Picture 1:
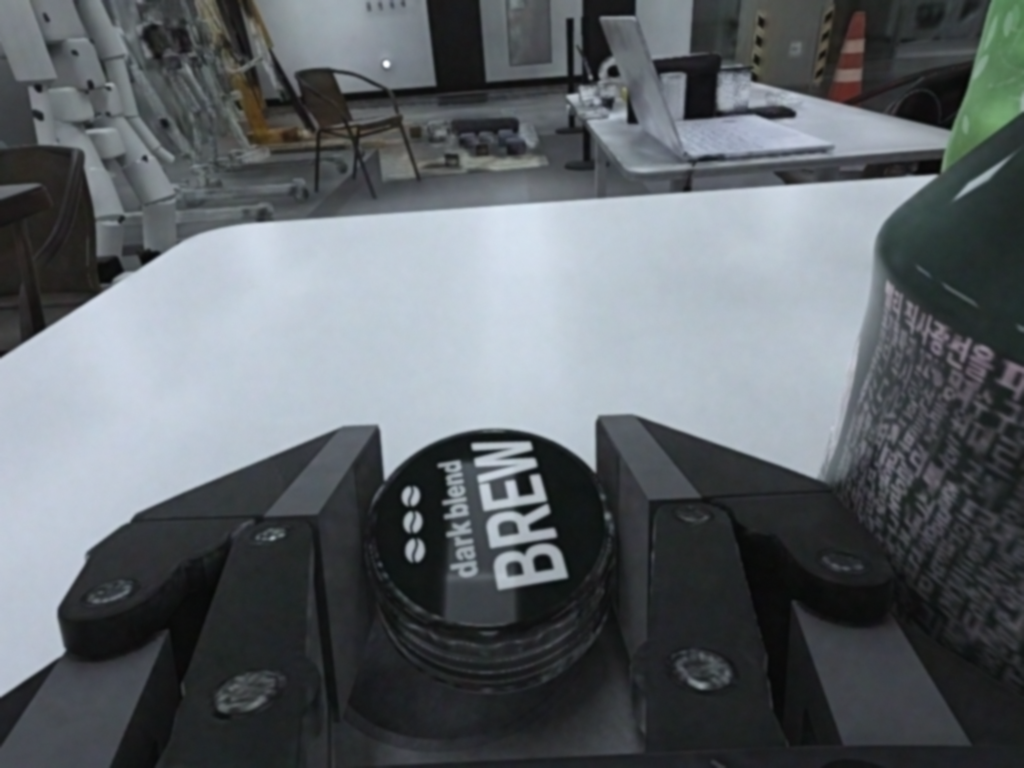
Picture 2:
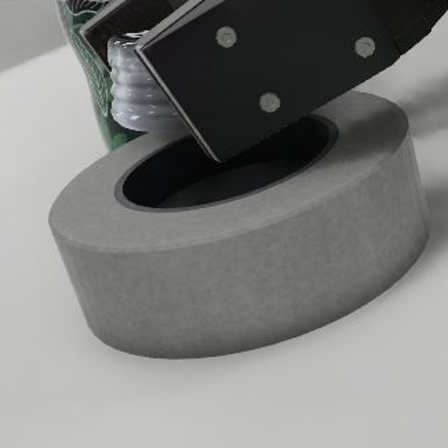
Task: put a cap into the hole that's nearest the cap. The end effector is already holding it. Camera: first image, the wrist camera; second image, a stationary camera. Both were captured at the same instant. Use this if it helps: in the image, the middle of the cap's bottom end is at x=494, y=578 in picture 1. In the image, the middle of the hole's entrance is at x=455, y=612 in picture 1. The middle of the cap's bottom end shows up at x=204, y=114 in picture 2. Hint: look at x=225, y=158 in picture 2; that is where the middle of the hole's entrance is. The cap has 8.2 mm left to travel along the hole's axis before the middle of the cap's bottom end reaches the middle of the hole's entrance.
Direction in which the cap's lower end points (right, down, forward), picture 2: [0.07, 0.96, 0.27]
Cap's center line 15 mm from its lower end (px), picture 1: x=490, y=525
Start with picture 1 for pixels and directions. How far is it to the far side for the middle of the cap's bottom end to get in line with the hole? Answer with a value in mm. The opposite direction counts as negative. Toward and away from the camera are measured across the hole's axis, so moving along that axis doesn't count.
2
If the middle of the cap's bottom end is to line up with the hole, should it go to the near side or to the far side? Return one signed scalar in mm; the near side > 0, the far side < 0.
-2
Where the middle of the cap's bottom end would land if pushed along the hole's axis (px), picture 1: x=498, y=611
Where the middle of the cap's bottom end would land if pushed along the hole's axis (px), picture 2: x=215, y=149
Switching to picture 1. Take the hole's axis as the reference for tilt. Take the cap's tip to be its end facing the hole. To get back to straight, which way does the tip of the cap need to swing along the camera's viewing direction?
Toward the camera
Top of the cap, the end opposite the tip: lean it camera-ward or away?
Away
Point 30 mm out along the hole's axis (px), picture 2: x=183, y=20
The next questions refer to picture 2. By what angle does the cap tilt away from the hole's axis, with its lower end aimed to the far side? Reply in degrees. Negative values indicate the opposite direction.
-6
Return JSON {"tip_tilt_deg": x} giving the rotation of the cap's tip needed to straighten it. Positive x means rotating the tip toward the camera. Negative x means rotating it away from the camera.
{"tip_tilt_deg": -6}
